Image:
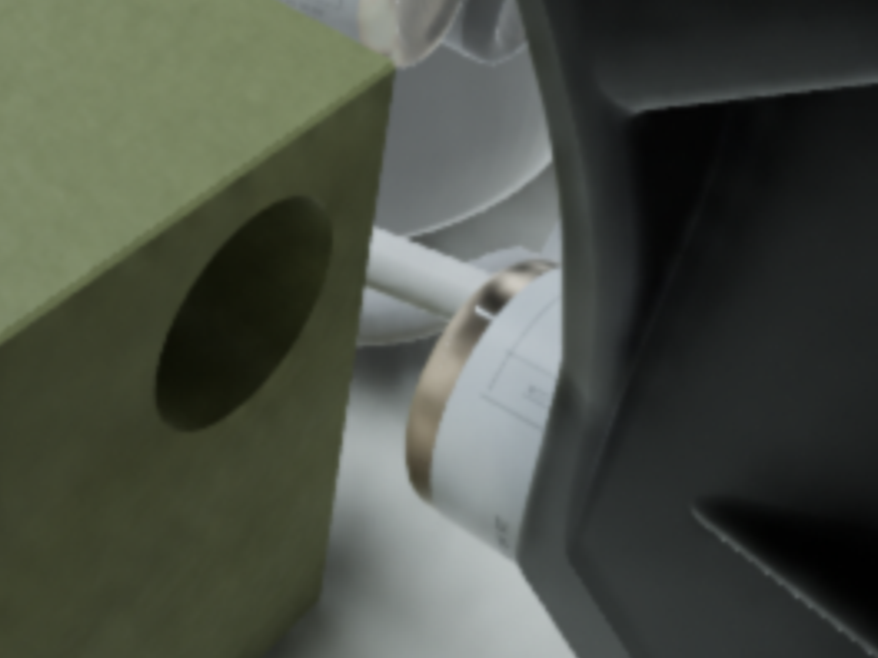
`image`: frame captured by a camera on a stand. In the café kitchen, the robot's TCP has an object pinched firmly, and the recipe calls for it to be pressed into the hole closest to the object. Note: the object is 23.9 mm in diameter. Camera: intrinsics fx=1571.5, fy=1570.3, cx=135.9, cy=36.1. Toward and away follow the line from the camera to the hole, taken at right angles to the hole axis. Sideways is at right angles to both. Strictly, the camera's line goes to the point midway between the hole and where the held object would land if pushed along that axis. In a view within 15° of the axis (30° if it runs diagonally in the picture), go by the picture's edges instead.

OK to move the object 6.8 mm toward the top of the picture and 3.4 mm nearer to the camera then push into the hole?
No. That move goes the wrong way. Swing the object's back end 3 degrees toward the bottom of the picture and 6 degrees further from the camera, pivoting on its leading end. Shift the object 6.8 mm toward the bottom of the picture and 3.4 mm nearer to the camera. Then slide it straight in.
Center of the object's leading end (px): (479, 375)
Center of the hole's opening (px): (247, 315)
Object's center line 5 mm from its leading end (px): (528, 402)
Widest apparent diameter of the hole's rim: 271 px
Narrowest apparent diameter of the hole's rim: 116 px
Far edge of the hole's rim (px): (294, 343)
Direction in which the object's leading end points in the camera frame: [-0.69, -0.33, 0.64]
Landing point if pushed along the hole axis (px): (300, 261)
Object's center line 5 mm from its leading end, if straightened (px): (528, 407)
